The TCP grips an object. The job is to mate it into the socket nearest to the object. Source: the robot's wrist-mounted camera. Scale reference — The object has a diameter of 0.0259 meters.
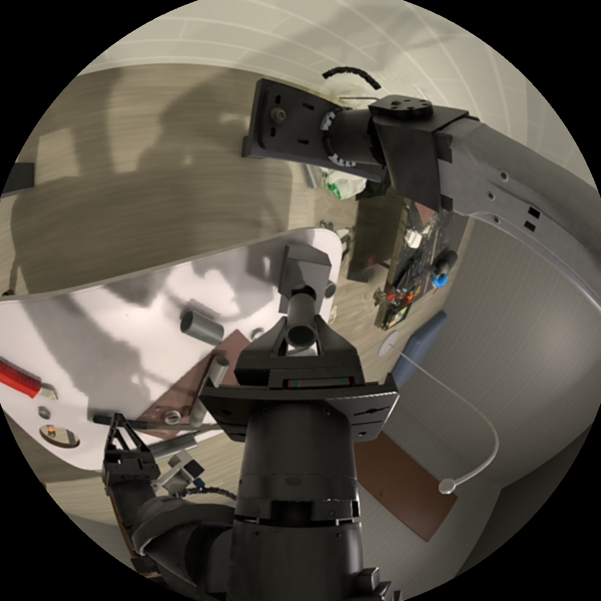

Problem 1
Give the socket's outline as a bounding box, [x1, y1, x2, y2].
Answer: [289, 284, 316, 308]
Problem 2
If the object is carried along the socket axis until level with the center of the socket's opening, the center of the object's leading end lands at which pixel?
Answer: [302, 298]
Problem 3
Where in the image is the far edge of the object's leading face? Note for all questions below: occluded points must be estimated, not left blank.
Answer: [302, 316]
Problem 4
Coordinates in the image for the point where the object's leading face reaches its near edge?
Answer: [302, 293]
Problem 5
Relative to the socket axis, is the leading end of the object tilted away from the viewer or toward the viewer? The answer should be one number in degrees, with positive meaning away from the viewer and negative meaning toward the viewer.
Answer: 0
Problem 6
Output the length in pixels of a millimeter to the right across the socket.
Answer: 1.0
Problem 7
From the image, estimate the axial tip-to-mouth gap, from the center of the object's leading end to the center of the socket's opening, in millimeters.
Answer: 13.0 mm
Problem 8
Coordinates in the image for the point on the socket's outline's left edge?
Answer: [289, 296]
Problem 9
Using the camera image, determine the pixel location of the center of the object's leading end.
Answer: [302, 305]
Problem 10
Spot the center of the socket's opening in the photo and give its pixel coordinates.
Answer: [303, 296]
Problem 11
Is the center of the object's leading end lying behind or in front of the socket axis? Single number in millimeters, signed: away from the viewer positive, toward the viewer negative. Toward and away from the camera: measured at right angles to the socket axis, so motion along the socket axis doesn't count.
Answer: 2.3
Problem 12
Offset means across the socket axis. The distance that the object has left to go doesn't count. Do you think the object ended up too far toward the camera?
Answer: No
